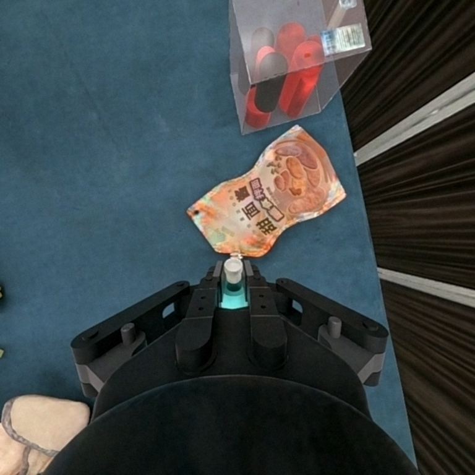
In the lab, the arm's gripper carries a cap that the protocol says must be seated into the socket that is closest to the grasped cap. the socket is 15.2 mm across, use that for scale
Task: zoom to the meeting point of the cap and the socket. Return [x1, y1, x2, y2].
[170, 220, 270, 320]
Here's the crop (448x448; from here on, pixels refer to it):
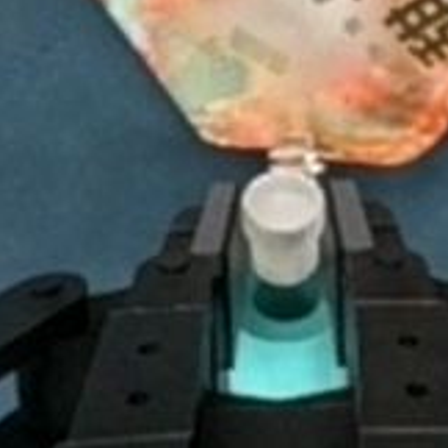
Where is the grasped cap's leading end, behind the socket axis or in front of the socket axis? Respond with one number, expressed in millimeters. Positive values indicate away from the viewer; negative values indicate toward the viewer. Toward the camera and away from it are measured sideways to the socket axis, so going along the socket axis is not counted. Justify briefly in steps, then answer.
Leading end at (284,258), socket at (286,297)
Gap along the axis ≈ 8.3 mm
Pushed straight in, it lands at (285,287)
Its miss has a component of 9.6 px away from the viewer
Scale that way ≈ 3.07 px/mm
Offset = 9.6 / 3.07 = 3.1 mm
Final answer: +3.1
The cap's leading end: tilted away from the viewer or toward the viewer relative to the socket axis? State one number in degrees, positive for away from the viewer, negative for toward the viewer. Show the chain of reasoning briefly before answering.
Leading end at (284,258)
10 mm back along its center line: (283,229)
If it were straight, that would be at (284,221)
The difference has a component of 6.6 px toward the viewer
At about 2.83 px/mm, that's 6.6 / 2.83 = 2.3 mm
Its tail end leans asin(2.3 / 10) = 13° that way, so its leading end points away from the viewer
Final answer: +13
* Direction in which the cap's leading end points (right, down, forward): [0.01, 0.78, 0.62]
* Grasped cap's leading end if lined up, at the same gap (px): (285,267)
